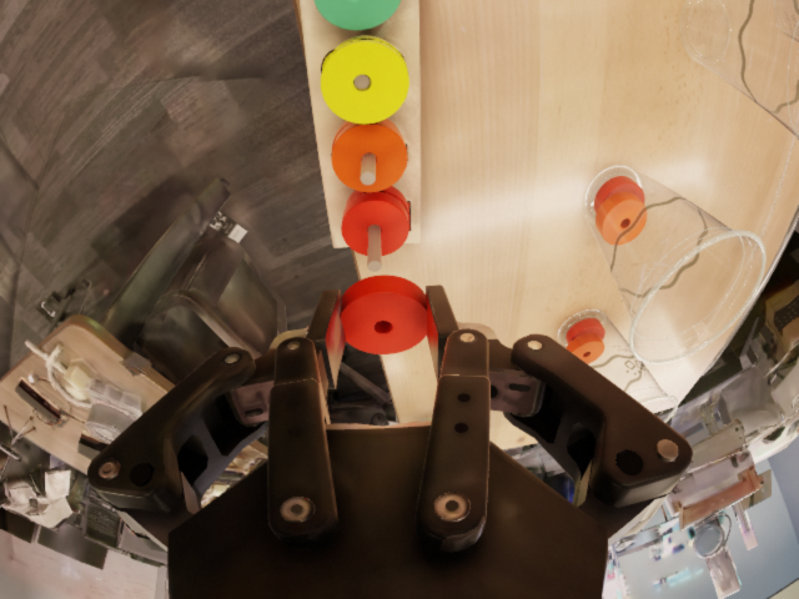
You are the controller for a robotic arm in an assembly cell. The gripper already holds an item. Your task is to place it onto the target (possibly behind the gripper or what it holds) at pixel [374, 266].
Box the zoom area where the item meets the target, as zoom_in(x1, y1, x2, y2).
zoom_in(320, 250, 460, 390)
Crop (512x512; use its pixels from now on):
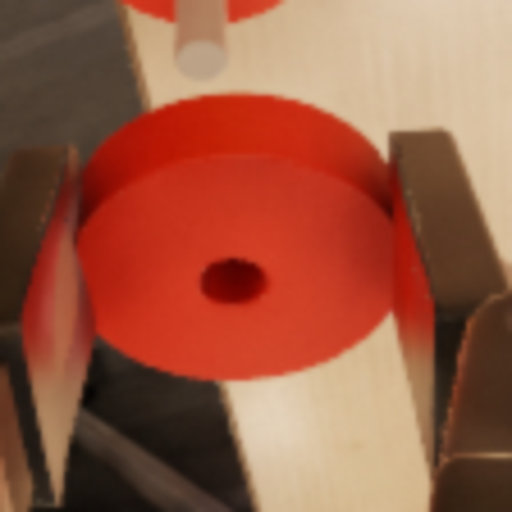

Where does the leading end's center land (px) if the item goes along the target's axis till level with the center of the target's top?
[228, 52]

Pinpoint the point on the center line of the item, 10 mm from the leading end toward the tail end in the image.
[237, 278]

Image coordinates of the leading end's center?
[235, 213]

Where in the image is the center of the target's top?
[201, 62]

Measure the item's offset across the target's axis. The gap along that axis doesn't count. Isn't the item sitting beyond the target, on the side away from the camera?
No

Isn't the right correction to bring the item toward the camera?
No

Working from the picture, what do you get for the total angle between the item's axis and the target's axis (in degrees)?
0
